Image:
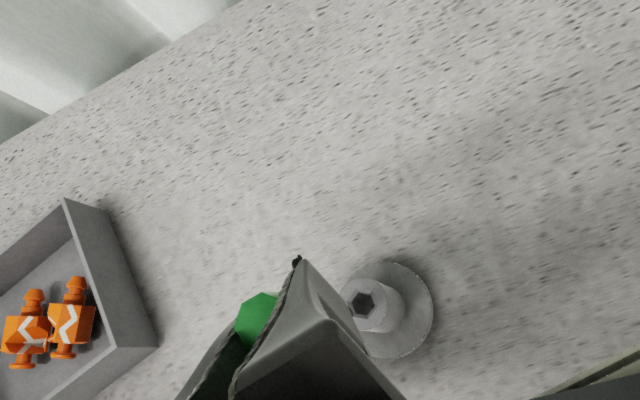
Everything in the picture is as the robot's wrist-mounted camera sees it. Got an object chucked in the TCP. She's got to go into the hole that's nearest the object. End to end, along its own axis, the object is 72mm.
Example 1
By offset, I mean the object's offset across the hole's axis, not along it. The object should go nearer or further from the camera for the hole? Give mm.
Further, 0.8 mm.
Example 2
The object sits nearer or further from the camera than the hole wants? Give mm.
Nearer, 0.8 mm.
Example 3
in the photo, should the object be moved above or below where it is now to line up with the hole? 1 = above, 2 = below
1
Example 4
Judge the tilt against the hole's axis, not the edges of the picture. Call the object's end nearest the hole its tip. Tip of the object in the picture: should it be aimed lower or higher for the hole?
lower
